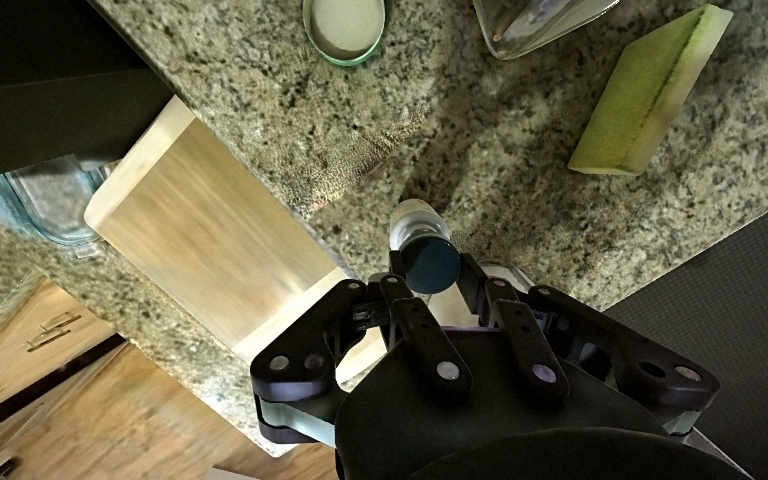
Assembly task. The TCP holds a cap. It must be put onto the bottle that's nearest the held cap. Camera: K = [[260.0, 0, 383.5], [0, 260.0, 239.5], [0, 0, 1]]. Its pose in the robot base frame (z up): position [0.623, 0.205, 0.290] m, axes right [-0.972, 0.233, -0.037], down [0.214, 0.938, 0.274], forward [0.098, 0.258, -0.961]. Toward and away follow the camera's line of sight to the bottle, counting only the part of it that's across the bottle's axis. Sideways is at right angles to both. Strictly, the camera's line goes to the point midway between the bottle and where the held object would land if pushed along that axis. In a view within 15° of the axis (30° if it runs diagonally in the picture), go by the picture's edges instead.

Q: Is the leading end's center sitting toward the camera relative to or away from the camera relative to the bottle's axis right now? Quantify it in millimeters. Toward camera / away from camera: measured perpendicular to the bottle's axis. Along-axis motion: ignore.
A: away, 0.2 mm
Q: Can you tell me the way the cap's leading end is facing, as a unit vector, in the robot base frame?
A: [0.00, -0.07, -1.00]
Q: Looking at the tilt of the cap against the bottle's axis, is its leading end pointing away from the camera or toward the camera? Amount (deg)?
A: toward, 4°
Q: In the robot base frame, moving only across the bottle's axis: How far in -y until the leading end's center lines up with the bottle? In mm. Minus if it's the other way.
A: 0.2
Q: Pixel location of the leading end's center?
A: (426, 259)
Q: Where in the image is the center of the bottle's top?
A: (422, 248)
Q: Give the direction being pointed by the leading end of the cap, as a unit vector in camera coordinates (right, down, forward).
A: [0.02, -0.34, 0.94]
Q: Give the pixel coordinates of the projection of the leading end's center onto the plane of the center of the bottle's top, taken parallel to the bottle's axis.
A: (422, 248)
